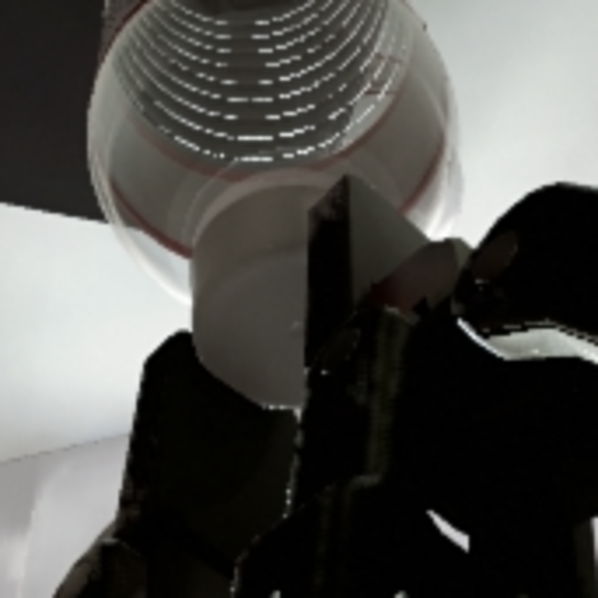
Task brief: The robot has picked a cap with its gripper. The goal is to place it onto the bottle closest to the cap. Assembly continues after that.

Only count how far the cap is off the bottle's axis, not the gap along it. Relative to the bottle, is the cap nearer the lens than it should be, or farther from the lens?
Nearer
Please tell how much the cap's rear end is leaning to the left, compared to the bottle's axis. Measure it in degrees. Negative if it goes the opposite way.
0
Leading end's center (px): [291, 273]
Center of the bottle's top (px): [289, 256]
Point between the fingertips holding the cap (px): [306, 311]
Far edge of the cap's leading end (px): [301, 354]
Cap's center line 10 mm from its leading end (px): [296, 317]
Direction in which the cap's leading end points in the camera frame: [-0.05, -0.50, 0.87]
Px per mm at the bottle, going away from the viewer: 5.6
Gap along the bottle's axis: 14.9 mm
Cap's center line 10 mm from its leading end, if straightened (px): [297, 317]
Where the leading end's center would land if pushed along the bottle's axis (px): [284, 216]
